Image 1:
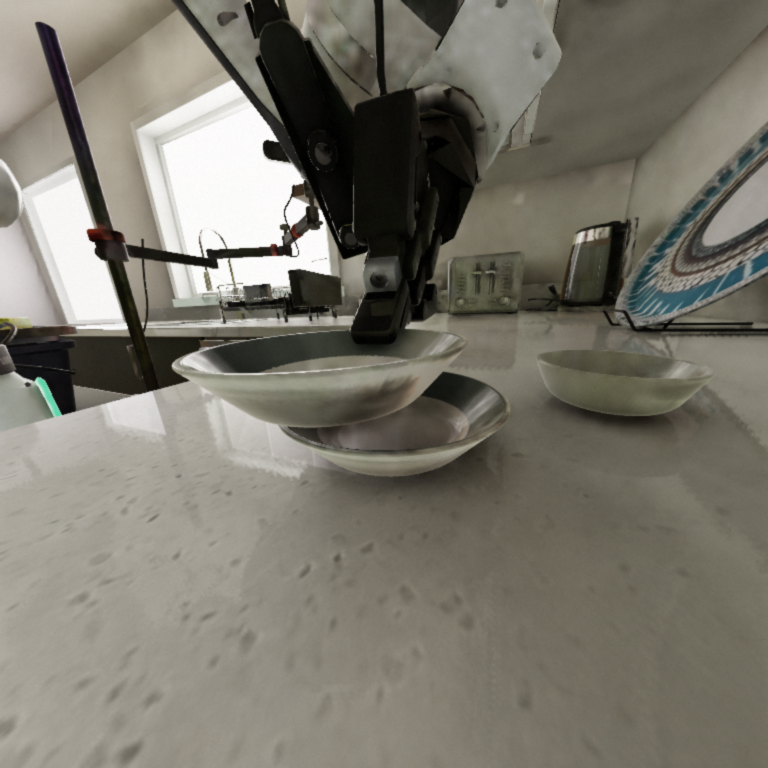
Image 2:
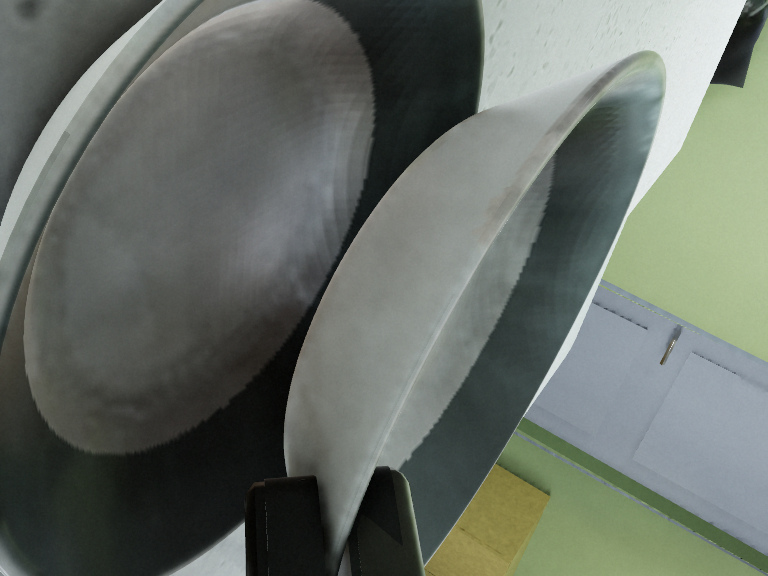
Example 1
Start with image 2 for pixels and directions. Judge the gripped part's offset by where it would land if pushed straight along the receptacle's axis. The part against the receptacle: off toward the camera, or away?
away
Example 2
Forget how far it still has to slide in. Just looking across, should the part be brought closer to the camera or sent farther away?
closer
